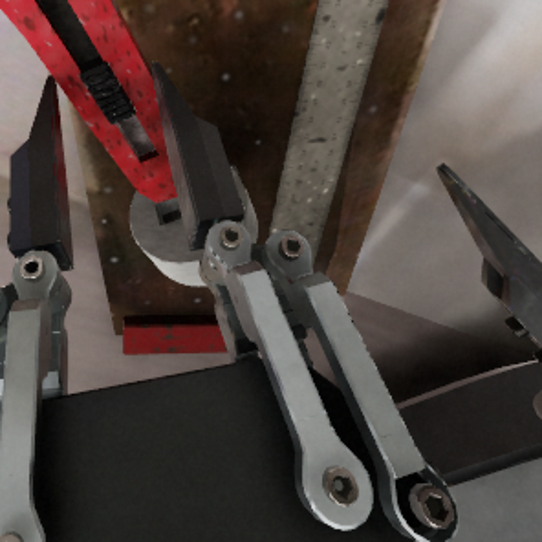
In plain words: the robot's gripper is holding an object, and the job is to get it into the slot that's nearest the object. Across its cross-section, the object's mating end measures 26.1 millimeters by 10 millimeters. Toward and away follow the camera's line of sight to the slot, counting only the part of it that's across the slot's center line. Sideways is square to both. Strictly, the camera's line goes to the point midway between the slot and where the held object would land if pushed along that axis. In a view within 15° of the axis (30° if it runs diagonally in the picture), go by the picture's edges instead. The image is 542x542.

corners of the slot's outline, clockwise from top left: [154, 204], [210, 183], [218, 204], [159, 226]
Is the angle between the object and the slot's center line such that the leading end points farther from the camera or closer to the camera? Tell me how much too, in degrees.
5° closer
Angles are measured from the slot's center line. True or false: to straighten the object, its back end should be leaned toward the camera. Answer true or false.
true
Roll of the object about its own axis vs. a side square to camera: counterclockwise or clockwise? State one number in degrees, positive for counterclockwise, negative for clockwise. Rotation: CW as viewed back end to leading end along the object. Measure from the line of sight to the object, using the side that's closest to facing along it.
-11
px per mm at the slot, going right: 2.2
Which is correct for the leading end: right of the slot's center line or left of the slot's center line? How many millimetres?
1 mm right
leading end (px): [177, 188]
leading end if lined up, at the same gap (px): [177, 191]
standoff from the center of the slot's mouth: 12 mm
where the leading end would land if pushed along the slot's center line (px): [185, 201]
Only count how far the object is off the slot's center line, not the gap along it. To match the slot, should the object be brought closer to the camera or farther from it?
Closer
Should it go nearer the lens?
Yes
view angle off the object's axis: 40°
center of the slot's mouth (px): [185, 204]
